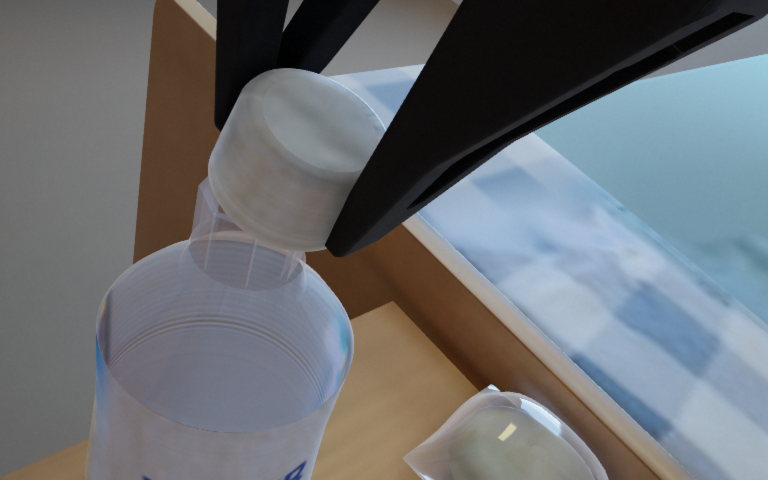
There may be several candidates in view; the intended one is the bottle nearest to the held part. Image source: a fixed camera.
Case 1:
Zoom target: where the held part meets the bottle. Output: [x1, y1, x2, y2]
[130, 100, 430, 400]
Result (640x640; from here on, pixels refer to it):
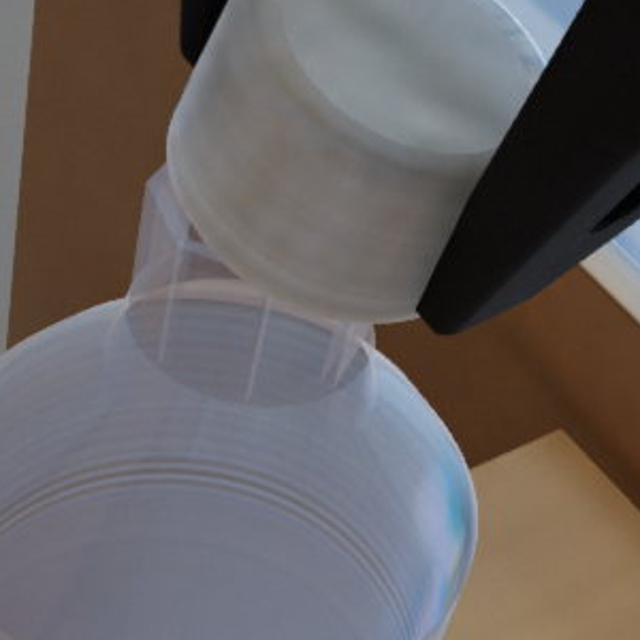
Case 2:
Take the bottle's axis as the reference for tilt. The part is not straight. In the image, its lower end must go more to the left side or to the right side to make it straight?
right
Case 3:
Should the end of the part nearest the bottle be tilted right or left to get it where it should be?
right
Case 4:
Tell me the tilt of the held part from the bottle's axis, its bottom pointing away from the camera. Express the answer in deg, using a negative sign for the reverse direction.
9.4
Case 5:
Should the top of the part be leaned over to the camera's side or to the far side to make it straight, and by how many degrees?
To the far side, 9.4 degrees.
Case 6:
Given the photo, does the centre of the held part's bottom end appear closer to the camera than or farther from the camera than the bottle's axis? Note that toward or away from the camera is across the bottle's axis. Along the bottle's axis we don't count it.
Closer
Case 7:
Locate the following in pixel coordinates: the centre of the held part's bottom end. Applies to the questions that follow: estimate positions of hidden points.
[323, 200]
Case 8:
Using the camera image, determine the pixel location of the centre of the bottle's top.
[274, 202]
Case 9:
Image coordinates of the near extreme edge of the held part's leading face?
[293, 313]
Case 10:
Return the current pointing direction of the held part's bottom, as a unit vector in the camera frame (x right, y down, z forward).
[-0.46, 0.57, 0.68]
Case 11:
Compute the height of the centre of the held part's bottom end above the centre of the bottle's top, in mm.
8.5
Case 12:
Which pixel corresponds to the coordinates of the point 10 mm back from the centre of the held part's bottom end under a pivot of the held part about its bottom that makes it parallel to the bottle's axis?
[345, 107]
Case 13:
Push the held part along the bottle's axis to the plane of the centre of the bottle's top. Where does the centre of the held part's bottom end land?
[305, 273]
